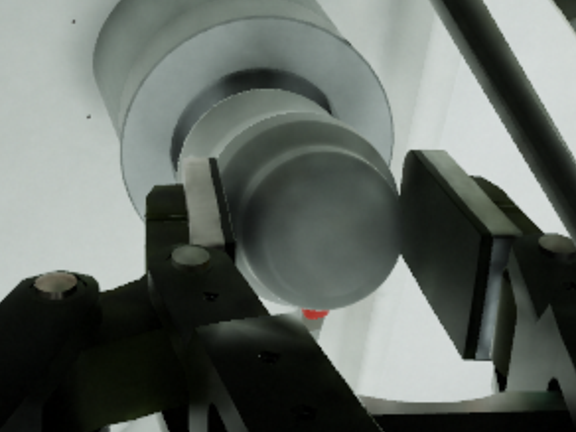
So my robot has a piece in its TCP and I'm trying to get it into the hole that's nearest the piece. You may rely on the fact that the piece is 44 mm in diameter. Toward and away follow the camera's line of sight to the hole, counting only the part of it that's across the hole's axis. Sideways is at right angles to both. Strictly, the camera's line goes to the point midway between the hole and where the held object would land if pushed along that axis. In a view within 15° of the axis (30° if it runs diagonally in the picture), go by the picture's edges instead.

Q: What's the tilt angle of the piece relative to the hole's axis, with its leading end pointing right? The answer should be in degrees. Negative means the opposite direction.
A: -5
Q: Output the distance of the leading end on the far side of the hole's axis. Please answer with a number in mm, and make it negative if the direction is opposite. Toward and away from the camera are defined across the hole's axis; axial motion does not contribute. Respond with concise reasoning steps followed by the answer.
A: Leading end at [264, 176], hole at [257, 152]
Gap along the axis ≈ 25.4 mm
Pushed straight in, it lands at [250, 141]
Its miss has a component of 12.8 px towards the camera
Scale that way ≈ 3.33 px/mm
Offset = 12.8 / 3.33 = 3.8 mm
Final answer: -3.8
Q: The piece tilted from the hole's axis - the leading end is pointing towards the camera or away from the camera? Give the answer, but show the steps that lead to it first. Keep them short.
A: If it were straight, the piece would be seen about 25° from end-on
It's seen about 12° from end-on
Its back end leans 25 - 12 = 13° towards the camera, so its leading end points away from the camera
Final answer: Away
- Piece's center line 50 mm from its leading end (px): [304, 214]
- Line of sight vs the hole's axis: 23 deg
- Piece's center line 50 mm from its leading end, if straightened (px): [304, 274]
